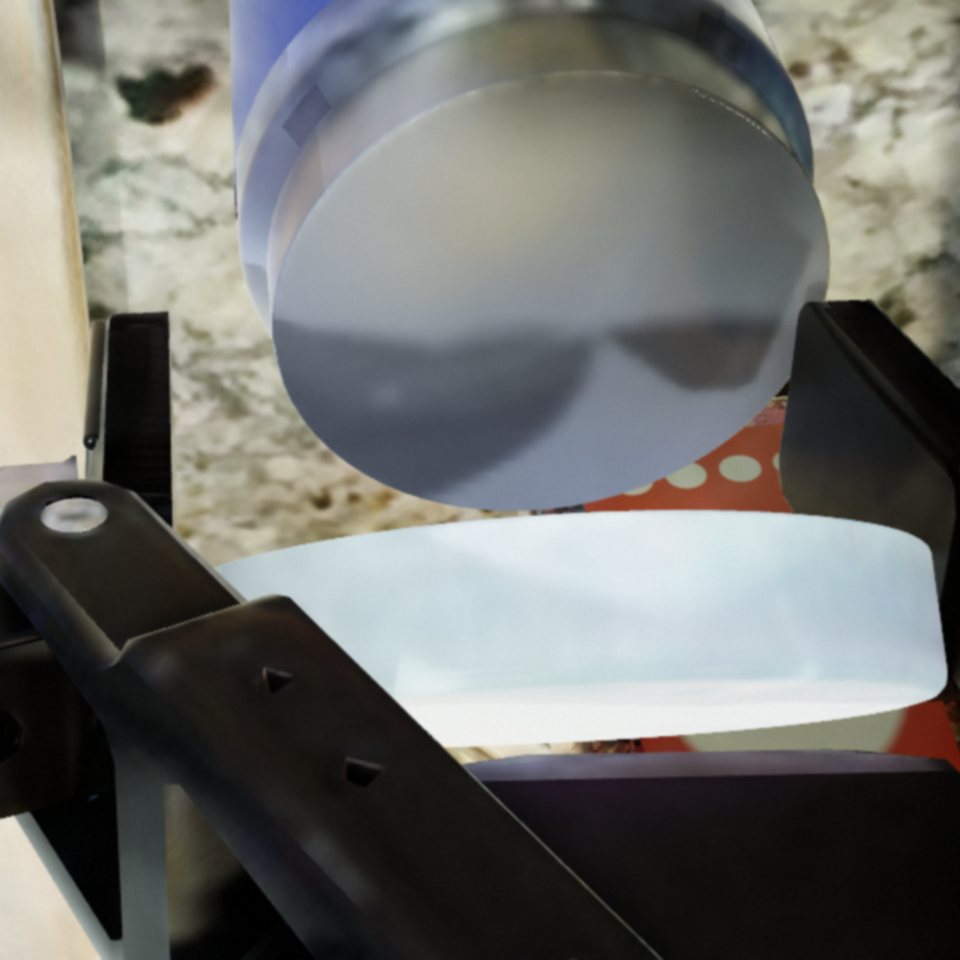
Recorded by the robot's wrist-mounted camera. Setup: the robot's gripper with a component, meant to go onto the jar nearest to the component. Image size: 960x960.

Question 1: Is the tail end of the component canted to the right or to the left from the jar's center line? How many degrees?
Left, 9 deg
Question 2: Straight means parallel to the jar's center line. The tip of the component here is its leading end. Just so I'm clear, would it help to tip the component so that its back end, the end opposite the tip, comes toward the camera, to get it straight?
Yes
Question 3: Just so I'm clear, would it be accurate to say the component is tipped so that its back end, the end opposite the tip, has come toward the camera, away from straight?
No
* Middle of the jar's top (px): (550, 316)
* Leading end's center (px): (529, 585)
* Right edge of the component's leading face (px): (926, 558)
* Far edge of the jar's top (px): (596, 507)
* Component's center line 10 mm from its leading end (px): (539, 702)
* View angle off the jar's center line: 40 deg
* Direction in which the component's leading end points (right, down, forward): [-0.03, -0.94, 0.33]
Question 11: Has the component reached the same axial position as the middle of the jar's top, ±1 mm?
No
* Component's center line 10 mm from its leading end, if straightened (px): (549, 675)
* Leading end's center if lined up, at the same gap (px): (623, 568)
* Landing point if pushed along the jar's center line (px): (471, 332)
